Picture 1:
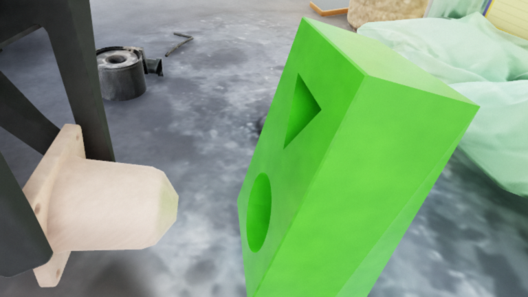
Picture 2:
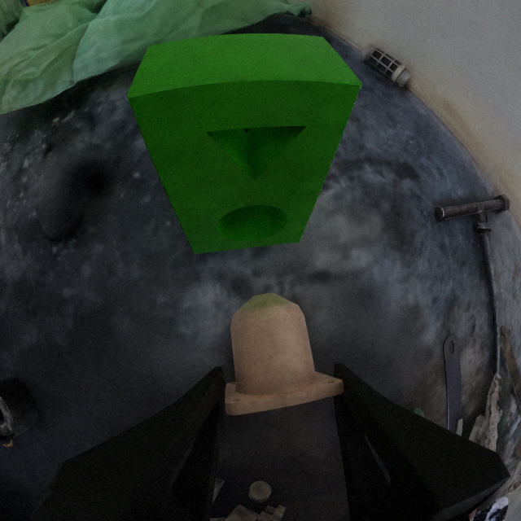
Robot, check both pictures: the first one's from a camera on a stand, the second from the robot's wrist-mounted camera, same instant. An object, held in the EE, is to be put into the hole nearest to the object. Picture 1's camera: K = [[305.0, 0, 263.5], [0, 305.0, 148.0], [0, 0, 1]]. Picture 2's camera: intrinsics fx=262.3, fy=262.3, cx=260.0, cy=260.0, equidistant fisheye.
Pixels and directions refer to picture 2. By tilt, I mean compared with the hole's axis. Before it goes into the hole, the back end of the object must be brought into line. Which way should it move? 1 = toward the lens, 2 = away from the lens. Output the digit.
1
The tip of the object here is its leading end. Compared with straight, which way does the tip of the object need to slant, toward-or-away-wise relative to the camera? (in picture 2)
Away from the camera
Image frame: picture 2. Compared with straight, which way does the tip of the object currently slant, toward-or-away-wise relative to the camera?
Toward the camera
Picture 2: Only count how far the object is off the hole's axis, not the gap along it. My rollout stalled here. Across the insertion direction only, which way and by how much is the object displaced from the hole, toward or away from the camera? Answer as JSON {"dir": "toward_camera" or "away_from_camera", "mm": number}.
{"dir": "away_from_camera", "mm": 2.8}
